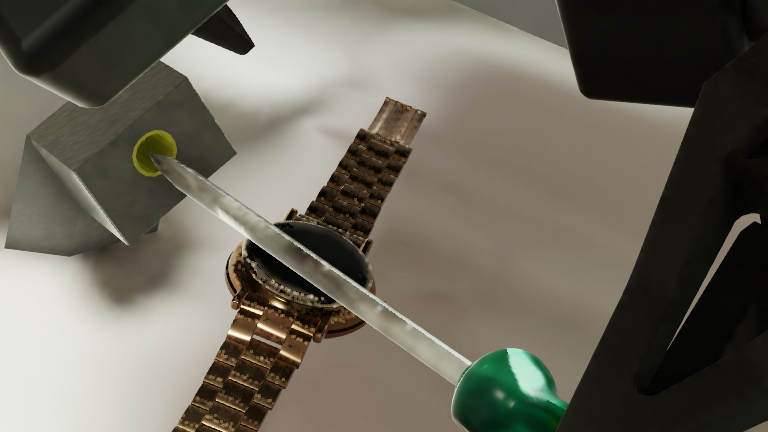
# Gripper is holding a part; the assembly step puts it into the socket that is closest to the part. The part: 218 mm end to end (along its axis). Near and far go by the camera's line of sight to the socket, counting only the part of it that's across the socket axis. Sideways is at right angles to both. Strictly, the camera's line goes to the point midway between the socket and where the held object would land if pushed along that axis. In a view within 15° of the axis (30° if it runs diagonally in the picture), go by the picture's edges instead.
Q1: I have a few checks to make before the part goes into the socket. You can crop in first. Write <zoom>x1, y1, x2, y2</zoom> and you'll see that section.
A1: <zoom>70, 110, 200, 240</zoom>
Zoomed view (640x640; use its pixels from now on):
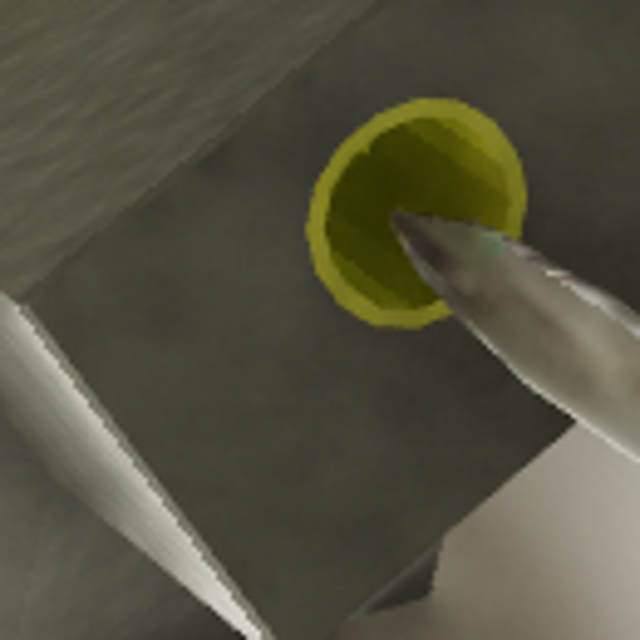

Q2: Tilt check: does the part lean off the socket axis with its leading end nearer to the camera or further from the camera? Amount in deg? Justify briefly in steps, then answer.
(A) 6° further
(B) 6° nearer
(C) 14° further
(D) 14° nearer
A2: Leading end at (393, 217)
10 mm back along its center line: (503, 294)
If it were straight, that would be at (488, 284)
The difference has a component of 18.5 px further from the camera
At about 18.13 px/mm, that's 18.5 / 18.13 = 1.0 mm
Its rear end leans asin(1.0 / 10) = 6° that way, so its leading end points nearer to the camera
Answer: B

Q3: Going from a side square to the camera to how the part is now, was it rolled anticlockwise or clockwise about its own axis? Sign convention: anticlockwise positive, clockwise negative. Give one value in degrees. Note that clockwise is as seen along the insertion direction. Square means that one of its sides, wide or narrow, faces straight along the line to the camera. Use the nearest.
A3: -11

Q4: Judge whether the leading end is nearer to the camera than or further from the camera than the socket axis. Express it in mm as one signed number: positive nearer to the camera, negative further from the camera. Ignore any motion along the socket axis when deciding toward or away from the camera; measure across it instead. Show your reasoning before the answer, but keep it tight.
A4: Leading end at (393, 217), socket at (417, 213)
Gap along the axis ≈ 1.9 mm
Pushed straight in, it lands at (376, 205)
Its miss has a component of 39.0 px nearer to the camera
Scale that way ≈ 17.91 px/mm
Offset = 39.0 / 17.91 = 2.2 mm
Answer: 2.2

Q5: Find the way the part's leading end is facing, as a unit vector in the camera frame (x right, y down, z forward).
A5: [-0.60, -0.38, 0.70]

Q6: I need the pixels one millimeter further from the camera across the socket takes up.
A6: 17.8

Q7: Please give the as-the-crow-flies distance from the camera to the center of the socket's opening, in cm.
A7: 41.5 cm
